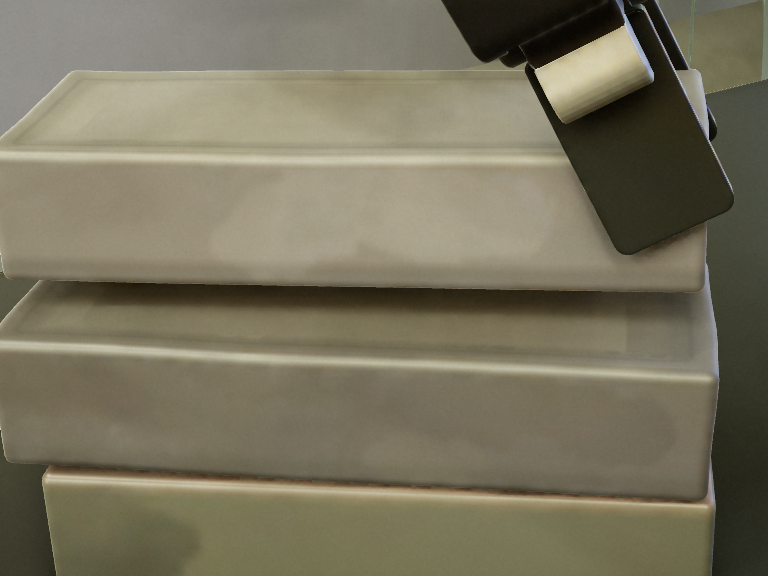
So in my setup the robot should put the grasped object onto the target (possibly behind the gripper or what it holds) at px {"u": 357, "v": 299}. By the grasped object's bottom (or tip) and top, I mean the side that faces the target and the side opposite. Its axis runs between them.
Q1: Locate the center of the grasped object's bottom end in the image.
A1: [362, 235]
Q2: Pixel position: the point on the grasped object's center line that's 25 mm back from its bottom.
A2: [355, 113]
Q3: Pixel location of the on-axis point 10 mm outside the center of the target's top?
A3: [354, 250]
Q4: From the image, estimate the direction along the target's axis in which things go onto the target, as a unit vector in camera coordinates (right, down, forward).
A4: [0.04, 0.90, 0.43]
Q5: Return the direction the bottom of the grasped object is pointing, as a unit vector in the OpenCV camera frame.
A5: [0.05, 0.90, 0.44]
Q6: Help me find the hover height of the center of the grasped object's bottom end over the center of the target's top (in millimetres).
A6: 7.5 mm
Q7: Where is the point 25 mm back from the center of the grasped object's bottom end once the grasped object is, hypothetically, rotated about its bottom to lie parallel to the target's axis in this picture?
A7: [356, 112]
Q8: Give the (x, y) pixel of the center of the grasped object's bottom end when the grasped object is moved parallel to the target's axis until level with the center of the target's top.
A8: [364, 270]
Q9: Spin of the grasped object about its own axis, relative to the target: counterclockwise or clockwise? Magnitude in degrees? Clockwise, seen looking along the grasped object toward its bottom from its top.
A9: Counterclockwise, 1°
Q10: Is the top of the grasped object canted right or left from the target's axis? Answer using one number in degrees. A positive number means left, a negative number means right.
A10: 1
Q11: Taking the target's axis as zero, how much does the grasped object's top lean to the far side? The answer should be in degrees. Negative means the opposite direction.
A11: -1
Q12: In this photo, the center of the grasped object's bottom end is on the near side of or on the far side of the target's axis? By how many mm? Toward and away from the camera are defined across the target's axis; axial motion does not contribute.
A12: Far side, 12.8 mm
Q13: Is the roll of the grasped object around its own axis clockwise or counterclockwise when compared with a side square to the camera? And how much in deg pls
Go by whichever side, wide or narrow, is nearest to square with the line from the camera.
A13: Clockwise, 10°
